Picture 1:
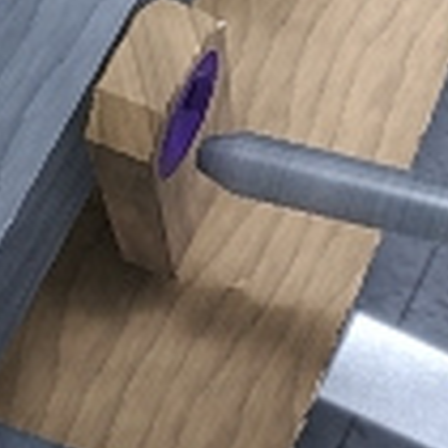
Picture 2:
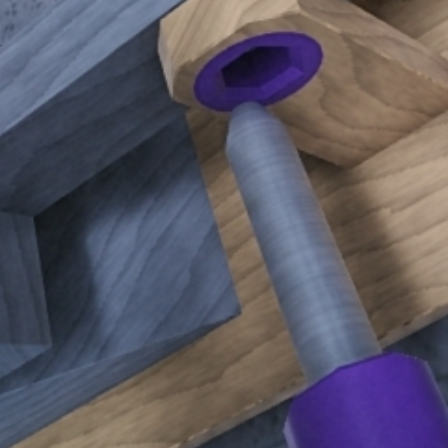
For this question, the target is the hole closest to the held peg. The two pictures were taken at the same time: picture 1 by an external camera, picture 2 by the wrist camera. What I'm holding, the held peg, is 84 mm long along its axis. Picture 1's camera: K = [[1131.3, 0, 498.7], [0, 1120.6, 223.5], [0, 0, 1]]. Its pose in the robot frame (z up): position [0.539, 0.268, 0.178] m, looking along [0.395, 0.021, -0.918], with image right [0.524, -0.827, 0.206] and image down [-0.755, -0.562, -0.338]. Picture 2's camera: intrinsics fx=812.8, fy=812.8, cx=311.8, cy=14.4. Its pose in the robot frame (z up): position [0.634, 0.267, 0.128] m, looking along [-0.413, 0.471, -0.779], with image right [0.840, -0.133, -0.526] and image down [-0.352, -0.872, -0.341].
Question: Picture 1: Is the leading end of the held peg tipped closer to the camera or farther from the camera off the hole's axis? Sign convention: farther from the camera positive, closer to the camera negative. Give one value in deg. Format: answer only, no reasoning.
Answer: 4
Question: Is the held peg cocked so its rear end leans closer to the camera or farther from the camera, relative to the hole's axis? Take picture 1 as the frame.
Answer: closer
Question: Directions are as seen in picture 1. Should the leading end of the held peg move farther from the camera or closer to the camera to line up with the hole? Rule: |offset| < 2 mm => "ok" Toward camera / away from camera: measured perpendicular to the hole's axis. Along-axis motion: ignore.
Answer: ok
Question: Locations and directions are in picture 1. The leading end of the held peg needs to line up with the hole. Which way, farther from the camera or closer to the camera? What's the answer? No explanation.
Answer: farther
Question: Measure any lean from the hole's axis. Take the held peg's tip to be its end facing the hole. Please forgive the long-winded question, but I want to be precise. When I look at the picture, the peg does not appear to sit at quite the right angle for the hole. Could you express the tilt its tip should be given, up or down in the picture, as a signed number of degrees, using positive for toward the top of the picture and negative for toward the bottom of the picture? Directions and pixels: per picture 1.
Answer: +8°
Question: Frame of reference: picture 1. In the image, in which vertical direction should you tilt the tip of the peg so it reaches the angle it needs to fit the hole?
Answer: Up
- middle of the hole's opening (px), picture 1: [187, 114]
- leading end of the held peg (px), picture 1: [200, 153]
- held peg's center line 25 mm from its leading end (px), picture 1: [402, 202]
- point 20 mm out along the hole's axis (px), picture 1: [341, 175]
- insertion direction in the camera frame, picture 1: [-0.92, -0.37, -0.07]
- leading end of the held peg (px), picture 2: [245, 111]
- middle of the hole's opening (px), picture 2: [259, 72]
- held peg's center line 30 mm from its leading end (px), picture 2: [330, 330]
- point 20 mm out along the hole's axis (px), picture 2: [310, 214]
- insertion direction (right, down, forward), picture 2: [-0.33, -0.77, 0.55]
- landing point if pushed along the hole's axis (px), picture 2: [238, 89]
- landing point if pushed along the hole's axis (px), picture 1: [173, 142]
